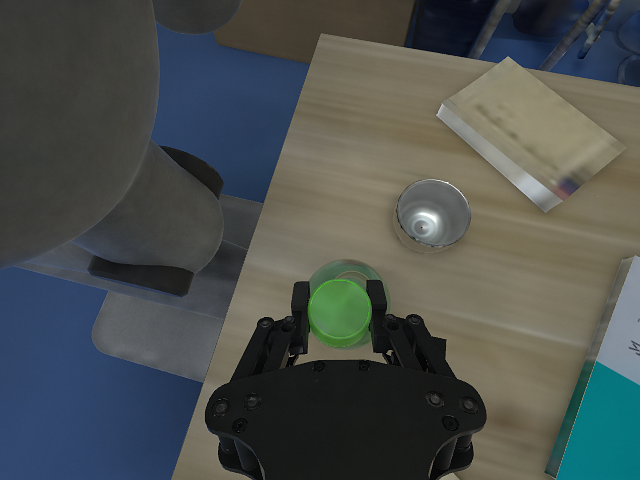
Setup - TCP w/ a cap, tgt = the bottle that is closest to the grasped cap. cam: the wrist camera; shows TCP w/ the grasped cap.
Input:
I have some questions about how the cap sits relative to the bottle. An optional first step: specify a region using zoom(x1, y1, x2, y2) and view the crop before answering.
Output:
zoom(240, 230, 420, 410)
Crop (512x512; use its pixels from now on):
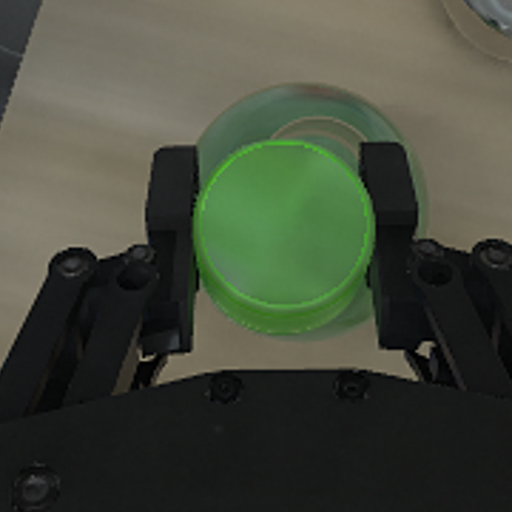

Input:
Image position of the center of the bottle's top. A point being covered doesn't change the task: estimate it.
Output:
[318, 177]

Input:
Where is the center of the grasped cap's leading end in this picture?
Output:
[281, 247]

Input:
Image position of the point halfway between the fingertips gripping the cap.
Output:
[279, 194]

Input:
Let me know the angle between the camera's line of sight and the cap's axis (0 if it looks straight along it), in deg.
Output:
14

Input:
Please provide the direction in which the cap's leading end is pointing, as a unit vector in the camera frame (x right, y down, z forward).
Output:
[0.05, 0.45, 0.89]

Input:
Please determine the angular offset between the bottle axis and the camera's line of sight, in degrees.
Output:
9

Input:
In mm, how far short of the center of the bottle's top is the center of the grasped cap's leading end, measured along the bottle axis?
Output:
Unclear when looking along the axis: probably 11 to 31 mm. A side view would settle it.

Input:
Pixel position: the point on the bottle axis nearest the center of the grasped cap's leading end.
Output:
[323, 162]

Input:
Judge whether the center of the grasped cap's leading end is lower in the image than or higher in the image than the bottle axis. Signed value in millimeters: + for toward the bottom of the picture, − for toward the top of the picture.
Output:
15.1

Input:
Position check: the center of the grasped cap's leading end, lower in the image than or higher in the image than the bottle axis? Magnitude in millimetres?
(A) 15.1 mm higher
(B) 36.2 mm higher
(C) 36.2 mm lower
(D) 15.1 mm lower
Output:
D

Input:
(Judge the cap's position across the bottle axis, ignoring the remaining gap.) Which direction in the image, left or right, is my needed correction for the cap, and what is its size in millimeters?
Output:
Right, 7.9 mm

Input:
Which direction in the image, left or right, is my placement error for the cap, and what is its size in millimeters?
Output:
Left, 7.9 mm

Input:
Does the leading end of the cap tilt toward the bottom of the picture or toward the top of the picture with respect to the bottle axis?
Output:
Down

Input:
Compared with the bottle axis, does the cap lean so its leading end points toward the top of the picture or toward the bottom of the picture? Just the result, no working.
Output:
Down
